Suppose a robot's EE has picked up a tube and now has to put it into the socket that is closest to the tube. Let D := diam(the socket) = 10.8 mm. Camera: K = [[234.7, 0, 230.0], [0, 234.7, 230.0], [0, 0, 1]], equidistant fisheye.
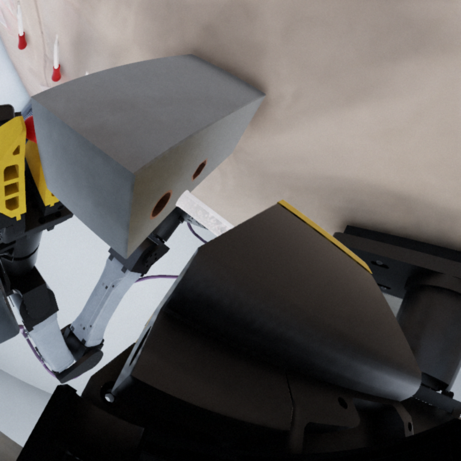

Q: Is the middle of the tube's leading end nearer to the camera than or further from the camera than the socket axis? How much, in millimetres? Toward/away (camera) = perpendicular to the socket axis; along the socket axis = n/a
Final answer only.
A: 4.0 mm further
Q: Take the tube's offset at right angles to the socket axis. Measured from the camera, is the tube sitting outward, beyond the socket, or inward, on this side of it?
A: Outward
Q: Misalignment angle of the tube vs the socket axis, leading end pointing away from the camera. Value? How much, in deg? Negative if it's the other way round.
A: -1.7
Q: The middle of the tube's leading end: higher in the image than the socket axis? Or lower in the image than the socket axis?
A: Higher
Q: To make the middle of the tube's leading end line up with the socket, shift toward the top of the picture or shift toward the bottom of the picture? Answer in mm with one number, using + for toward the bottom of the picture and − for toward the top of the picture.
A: 6.5
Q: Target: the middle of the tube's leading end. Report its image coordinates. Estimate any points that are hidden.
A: [181, 197]
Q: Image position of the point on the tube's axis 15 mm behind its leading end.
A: [213, 221]
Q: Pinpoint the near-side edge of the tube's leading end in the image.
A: [180, 196]
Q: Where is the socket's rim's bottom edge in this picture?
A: [152, 217]
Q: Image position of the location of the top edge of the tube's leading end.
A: [187, 189]
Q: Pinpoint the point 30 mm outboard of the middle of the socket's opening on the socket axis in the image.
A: [228, 253]
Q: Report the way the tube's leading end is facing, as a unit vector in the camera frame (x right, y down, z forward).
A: [-0.79, -0.61, -0.07]
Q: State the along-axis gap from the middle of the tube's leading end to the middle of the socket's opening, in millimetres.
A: 3.8
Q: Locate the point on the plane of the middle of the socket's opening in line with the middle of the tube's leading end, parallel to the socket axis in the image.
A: [173, 192]
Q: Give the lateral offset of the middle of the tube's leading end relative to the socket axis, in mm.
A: 7.7
